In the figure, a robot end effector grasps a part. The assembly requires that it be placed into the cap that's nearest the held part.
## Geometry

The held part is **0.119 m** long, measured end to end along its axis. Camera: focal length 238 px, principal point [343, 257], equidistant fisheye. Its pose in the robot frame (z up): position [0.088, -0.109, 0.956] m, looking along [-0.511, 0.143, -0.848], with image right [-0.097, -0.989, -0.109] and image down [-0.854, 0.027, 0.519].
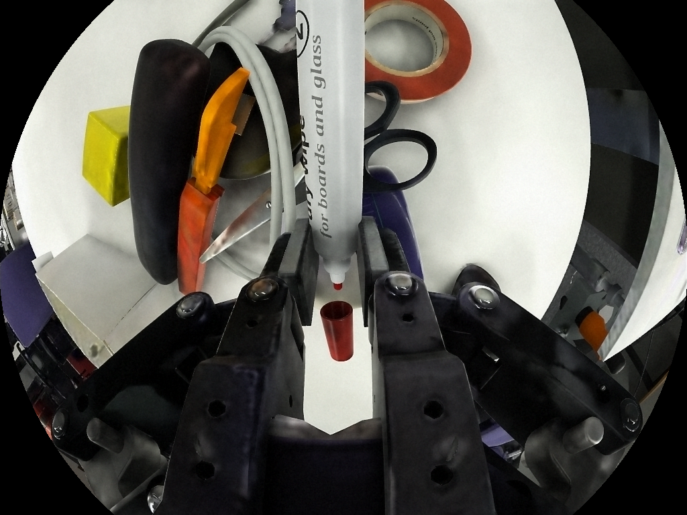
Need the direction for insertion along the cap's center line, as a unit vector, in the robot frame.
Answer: [-0.99, 0.00, 0.10]
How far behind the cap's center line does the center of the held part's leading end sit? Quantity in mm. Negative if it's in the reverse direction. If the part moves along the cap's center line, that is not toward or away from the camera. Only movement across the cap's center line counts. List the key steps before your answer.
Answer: Leading end at [338, 288], cap at [336, 309]
Gap along the axis ≈ 6.7 mm
Pushed straight in, it lands at [339, 300]
Its miss has a component of 9.2 px away from the viewer
Scale that way ≈ 1.27 px/mm
Offset = 9.2 / 1.27 = 7.2 mm
Answer: 7.2
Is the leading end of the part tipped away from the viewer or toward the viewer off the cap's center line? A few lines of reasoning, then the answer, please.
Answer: If it were straight, the part would be seen about 58° from end-on
It's seen about 43° from end-on
Its back end leans 58 - 43 = 15° toward the viewer, so its leading end points away from the viewer
Answer: Away
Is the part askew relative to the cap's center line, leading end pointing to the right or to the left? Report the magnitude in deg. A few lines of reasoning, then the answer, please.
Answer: Leading end at [338, 288]
50 mm back along its center line: [334, 184]
If it were straight, that would be at [326, 177]
The difference has a component of 6.6 px to the right
At about 2.79 px/mm, that's 6.6 / 2.79 = 2.4 mm
Its back end leans asin(2.4 / 50) = 3° that way, so its leading end points to the left
Answer: Left, 3 degrees
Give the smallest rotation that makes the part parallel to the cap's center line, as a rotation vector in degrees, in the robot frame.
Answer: [1, 14, 6]
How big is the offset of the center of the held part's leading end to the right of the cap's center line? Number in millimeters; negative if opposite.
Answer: 2.0
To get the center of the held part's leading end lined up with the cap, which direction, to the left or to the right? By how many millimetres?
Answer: Left, 2.0 mm
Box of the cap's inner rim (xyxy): [322, 301, 350, 318]
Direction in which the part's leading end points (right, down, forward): [0.01, 0.77, 0.64]
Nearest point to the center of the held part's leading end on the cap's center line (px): [334, 297]
